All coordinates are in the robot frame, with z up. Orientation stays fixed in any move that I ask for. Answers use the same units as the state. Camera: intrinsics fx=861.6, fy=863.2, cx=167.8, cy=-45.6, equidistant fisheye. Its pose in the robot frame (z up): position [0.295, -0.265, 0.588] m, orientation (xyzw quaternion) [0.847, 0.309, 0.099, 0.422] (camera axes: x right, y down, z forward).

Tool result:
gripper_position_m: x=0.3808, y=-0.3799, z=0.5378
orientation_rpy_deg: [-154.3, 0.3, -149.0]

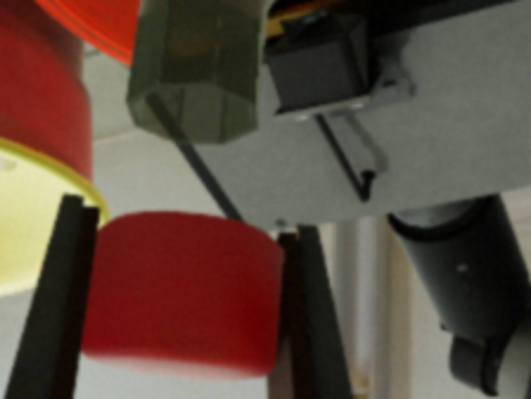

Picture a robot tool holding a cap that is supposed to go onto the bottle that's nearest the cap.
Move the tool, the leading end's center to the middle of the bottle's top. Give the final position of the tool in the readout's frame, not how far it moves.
x=0.3840, y=-0.3866, z=0.5111
